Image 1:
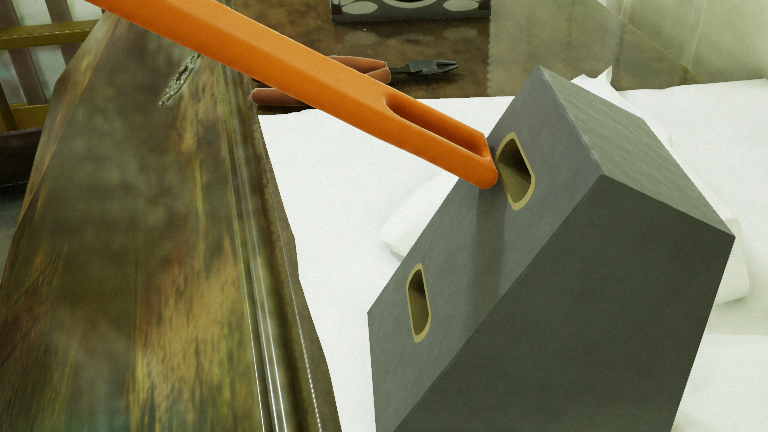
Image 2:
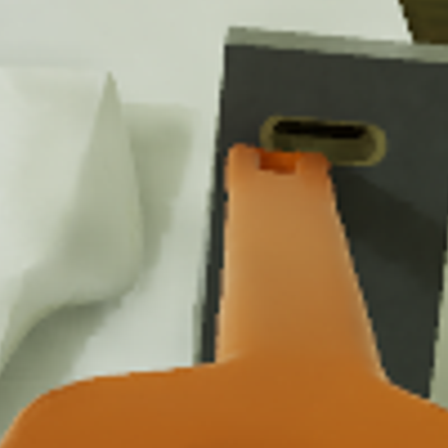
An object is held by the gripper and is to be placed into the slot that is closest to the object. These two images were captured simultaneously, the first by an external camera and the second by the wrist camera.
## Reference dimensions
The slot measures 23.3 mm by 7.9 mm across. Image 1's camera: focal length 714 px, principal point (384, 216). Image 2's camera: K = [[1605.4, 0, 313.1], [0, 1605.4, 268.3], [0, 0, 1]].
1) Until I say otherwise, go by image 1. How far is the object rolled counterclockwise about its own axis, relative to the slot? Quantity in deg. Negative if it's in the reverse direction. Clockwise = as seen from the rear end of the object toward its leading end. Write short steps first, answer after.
Across its leading end, its midline runs from (482, 172) to (495, 155)
Matched to the slot, that would run from (482, 172) to (495, 154)
So it's rolled about 1° clockwise
Answer: -1

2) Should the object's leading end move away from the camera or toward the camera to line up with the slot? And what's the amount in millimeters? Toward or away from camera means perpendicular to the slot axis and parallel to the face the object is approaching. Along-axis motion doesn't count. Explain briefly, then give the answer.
Leading end at (489, 163), slot at (513, 169)
Gap along the axis ≈ 1.6 mm
Pushed straight in, it lands at (494, 166)
Its miss has a component of 19.2 px away from the camera
Scale that way ≈ 1.77 px/mm
Offset = 19.2 / 1.77 = 10.8 mm
Answer: 10.8 mm toward

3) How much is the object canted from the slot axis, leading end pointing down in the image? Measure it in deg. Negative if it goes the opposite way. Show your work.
Leading end at (489, 163)
50 mm back along its center line: (312, 81)
If it were straight, that would be at (311, 83)
The difference has a component of 2.6 px up in the image
At about 4.31 px/mm, that's 2.6 / 4.31 = 0.6 mm
Its rear end leans asin(0.6 / 50) = 1° that way, so its leading end points down in the image
Answer: +1

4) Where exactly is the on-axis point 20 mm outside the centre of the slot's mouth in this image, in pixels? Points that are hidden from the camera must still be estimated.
(443, 138)

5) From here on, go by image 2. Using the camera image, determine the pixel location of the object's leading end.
(278, 162)

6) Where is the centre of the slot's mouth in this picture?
(323, 141)

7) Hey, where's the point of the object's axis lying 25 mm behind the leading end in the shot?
(279, 183)

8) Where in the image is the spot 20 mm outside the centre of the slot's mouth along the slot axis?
(327, 157)

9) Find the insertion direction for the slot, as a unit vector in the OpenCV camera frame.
[-0.03, -0.25, 0.97]

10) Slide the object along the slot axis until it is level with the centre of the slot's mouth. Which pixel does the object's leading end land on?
(278, 160)

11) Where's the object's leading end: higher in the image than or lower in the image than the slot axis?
Lower
